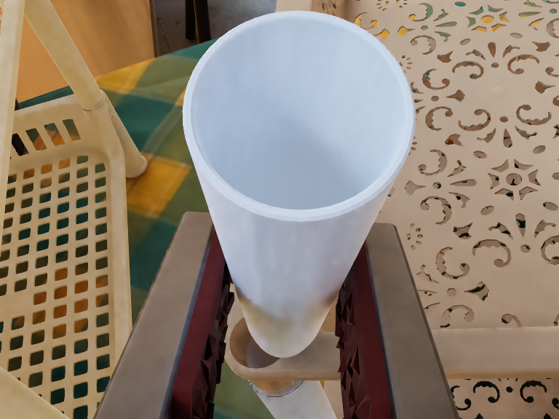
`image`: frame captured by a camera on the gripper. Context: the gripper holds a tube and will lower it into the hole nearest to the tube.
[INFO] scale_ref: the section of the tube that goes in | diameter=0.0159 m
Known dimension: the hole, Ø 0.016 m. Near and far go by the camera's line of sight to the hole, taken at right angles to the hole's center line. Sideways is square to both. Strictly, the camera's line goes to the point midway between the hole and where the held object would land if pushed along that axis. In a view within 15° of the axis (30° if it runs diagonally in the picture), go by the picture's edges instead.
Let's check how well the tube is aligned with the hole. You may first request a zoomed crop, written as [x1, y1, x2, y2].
[120, 150, 370, 400]
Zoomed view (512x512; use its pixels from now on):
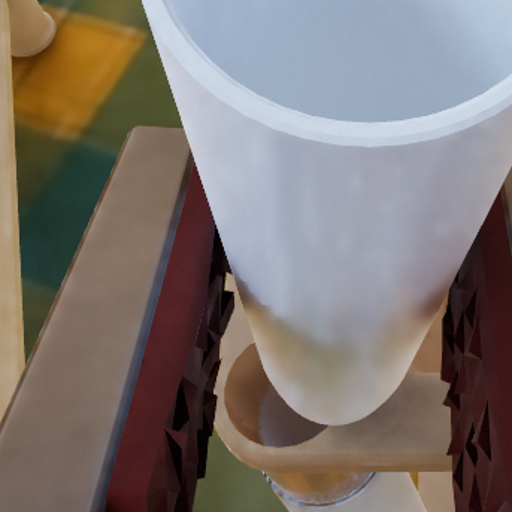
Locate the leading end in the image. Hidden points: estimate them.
[334, 362]
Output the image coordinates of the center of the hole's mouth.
[285, 386]
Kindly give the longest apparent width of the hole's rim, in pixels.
129
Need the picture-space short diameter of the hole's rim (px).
112
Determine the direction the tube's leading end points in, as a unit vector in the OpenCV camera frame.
[-0.01, 0.31, 0.95]
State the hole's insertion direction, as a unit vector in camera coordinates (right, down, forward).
[0.22, 0.58, 0.79]
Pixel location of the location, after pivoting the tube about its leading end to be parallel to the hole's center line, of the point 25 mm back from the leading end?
[284, 262]
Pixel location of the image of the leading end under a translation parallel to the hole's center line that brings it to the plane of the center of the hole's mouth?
[346, 388]
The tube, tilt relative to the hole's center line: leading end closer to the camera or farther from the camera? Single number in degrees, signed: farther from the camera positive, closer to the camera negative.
22
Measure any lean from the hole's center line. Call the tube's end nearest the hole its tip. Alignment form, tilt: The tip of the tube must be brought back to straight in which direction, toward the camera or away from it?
The tip must be brought back 22° toward the camera.
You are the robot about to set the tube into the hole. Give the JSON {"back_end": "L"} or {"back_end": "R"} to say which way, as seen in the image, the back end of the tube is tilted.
{"back_end": "R"}
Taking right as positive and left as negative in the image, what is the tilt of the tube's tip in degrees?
-3°
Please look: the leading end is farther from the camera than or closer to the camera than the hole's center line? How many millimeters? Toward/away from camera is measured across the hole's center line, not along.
4.4 mm closer
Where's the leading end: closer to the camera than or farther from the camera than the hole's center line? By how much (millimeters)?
4.4 mm closer
